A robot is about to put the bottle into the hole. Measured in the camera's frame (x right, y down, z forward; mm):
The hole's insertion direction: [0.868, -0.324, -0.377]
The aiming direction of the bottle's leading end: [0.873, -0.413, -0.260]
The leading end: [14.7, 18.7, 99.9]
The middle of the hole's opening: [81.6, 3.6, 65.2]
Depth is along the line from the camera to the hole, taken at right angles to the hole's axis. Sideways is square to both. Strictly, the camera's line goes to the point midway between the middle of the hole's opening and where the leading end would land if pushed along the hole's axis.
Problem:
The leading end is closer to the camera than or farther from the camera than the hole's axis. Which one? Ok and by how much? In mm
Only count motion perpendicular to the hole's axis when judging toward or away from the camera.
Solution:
Farther, 4 mm
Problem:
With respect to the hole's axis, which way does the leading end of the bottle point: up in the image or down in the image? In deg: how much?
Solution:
Up, 6.5°
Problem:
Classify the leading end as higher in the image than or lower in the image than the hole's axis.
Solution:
Higher
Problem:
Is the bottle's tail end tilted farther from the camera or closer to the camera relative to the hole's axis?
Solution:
Closer
